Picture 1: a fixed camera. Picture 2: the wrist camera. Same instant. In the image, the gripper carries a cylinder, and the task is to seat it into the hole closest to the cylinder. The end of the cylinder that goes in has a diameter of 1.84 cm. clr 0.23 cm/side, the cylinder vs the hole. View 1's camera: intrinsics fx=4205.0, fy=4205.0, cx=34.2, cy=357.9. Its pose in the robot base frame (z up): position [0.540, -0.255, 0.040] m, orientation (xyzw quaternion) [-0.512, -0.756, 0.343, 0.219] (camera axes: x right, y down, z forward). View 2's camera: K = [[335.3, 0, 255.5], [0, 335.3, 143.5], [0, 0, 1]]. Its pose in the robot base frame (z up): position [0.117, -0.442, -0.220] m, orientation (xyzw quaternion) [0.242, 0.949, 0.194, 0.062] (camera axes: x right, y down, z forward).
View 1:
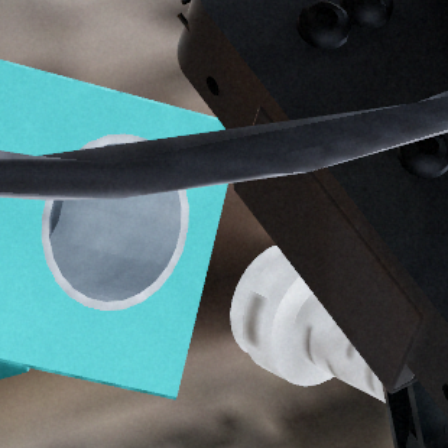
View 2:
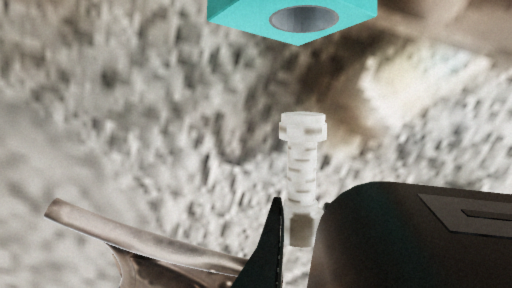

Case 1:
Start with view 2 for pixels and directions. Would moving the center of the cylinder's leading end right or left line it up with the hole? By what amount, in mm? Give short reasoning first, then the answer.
Leading end at (303, 112), hole at (303, 20)
Gap along the axis ≈ 33.3 mm
Pushed straight in, it lands at (304, 28)
Its miss has a component of 1.5 px right
Scale that way ≈ 2.65 px/mm
Offset = 1.5 / 2.65 = 0.6 mm
So: Left, 0.6 mm
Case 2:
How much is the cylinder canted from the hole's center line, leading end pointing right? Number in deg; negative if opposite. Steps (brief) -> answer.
Leading end at (303, 112)
50 mm back along its center line: (299, 232)
If it were straight, that would be at (300, 241)
The difference has a component of 1.1 px left
At about 2.51 px/mm, that's 1.1 / 2.51 = 0.4 mm
Its rear end leans asin(0.4 / 50) = 0° that way
So: 0
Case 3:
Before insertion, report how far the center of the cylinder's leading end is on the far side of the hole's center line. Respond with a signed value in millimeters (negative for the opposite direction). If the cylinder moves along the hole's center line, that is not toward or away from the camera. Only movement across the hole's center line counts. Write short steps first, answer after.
View 2: leading end at (303, 112), hole at (303, 20)
View 1: leading end at (274, 298), hole at (115, 222)
Let g be the gap along the axis, d the offset away from view 2's camera, and s the offset to the right in view 2
s ≈ 0.6 mm
In view 2 it looks 33.8 mm out along the axis: 0.93 g + 0.37 d = 33.8
In view 1 it looks 5.5 mm across the axis (down is positive): 0.75 d - 0.66 s = 5.5
Solving: g = 33.2 mm, d = 7.9 mm
So: 7.9
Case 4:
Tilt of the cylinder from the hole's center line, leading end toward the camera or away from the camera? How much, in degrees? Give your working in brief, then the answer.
If it were straight, the cylinder would be seen about 83° from end-on
It's seen about 96° from end-on
Its rear end leans 96 - 83 = 13° away from the camera, so its leading end points toward the camera
So: Toward, 13°
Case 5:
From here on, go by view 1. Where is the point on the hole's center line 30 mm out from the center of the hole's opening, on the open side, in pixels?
(237, 249)
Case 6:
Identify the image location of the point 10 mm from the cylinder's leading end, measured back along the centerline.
(322, 322)
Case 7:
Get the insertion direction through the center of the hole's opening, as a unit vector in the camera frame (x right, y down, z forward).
[-0.55, -0.15, 0.82]
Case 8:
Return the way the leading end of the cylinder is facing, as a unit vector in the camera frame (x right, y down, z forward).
[-0.61, -0.34, 0.72]
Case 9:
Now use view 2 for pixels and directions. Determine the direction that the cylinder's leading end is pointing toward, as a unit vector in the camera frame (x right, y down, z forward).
[0.00, -0.98, -0.19]
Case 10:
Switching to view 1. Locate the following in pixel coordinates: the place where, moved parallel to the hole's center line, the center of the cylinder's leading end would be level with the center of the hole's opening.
(138, 266)
